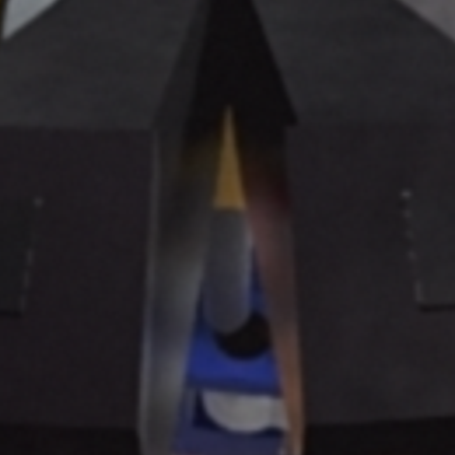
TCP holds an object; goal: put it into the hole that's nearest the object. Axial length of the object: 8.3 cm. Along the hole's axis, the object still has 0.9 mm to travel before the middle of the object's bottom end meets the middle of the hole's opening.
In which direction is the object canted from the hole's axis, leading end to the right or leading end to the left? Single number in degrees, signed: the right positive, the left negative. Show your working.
Leading end at (226, 323)
50 mm back along its center line: (223, 166)
If it were straight, that would be at (216, 200)
The difference has a component of 9.0 px to the right
At about 8.19 px/mm, that's 9.0 / 8.19 = 1.1 mm
Its top leans asin(1.1 / 50) = 1° that way, so its leading end points to the left
Answer: -1
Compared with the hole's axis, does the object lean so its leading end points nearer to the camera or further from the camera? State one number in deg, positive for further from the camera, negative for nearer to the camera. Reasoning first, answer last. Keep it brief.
If it were straight, the object would be seen about 18° from end-on
It's seen about 24° from end-on
Its top leans 24 - 18 = 6° further from the camera, so its leading end points nearer to the camera
Answer: -6
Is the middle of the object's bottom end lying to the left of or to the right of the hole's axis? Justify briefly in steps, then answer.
Leading end at (226, 323), hole at (243, 334)
Gap along the axis ≈ 0.9 mm
Pushed straight in, it lands at (226, 325)
Its miss has a component of 16.2 px to the left
Scale that way ≈ 6.4 px/mm
Offset = 16.2 / 6.4 = 2.5 mm
Answer: left
